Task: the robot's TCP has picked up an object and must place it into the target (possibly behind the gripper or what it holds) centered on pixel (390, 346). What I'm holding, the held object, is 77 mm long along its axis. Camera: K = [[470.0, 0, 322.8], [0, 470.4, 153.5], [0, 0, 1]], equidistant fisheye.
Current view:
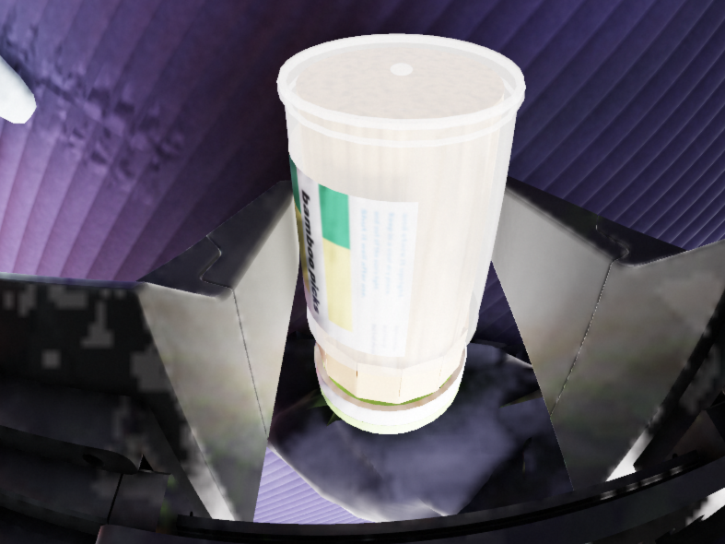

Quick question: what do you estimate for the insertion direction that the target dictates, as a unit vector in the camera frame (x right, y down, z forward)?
[0.09, 0.86, 0.50]
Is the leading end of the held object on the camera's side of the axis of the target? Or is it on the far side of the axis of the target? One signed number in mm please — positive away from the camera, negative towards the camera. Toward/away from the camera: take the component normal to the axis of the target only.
-5.3
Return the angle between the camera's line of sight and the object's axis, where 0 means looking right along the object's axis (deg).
37
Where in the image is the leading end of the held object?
(390, 342)
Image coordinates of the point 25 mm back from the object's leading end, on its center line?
(394, 278)
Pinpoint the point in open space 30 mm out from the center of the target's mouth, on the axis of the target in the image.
(391, 276)
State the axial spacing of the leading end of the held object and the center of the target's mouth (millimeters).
9.4
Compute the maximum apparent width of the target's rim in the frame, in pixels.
136
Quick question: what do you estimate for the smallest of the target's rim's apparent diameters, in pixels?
107
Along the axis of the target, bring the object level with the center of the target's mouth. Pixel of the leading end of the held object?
(390, 361)
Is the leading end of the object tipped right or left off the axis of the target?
Left
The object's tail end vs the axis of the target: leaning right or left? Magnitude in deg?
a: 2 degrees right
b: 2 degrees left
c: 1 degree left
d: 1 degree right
a
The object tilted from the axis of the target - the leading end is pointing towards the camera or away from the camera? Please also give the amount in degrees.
0 degrees
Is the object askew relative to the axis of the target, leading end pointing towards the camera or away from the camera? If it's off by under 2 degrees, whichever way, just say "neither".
neither
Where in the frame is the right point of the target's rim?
(459, 345)
